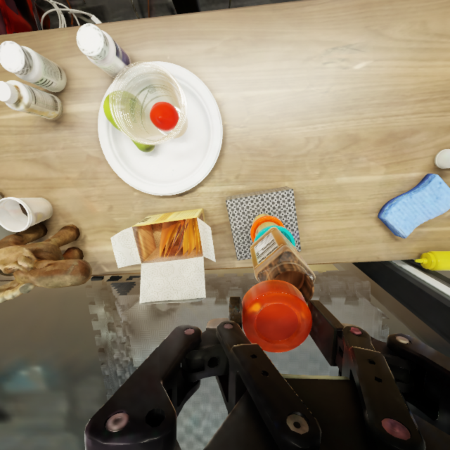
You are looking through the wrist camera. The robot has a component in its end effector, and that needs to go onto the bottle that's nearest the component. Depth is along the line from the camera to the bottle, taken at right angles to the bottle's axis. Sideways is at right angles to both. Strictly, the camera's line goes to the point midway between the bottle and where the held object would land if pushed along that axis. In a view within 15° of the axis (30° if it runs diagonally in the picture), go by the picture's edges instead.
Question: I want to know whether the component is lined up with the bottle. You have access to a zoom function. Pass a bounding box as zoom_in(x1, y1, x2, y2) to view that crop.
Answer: zoom_in(210, 220, 360, 370)
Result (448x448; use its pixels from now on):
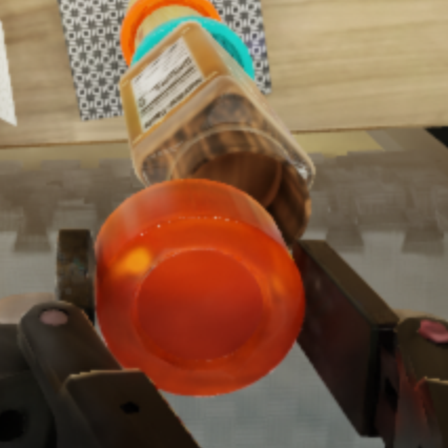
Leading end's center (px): (188, 267)
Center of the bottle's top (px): (241, 209)
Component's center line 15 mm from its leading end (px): (200, 309)
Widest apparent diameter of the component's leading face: 195 px
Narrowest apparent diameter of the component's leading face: 172 px
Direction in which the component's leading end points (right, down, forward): [0.02, -0.23, 0.97]
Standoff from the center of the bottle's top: 34.1 mm
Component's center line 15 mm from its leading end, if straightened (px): (199, 309)
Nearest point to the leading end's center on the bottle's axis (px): (275, 284)
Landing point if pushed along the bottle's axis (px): (168, 195)

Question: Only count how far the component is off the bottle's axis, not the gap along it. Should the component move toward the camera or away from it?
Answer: away

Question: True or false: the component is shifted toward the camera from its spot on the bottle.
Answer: True

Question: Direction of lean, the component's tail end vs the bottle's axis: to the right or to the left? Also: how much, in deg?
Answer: Right, 1 degree
